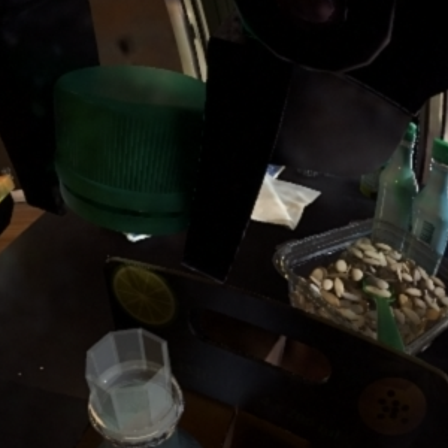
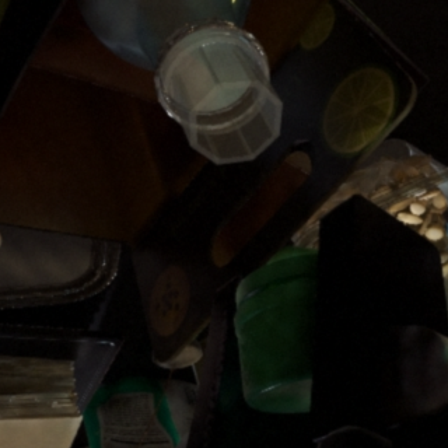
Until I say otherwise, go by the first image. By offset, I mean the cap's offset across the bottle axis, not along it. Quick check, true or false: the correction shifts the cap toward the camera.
True

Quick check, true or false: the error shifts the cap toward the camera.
False

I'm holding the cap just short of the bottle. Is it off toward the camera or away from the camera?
It's off away from the camera.

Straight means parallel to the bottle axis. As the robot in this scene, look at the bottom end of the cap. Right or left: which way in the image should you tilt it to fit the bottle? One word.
right

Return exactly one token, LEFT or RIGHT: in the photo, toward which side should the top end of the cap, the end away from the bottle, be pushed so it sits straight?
LEFT

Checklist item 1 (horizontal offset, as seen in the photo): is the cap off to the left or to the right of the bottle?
Right

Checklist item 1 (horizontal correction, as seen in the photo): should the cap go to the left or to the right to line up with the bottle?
Left

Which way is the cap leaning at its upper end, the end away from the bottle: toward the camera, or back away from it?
Toward the camera

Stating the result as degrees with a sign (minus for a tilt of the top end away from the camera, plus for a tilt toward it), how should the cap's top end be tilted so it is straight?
-12°

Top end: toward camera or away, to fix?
away
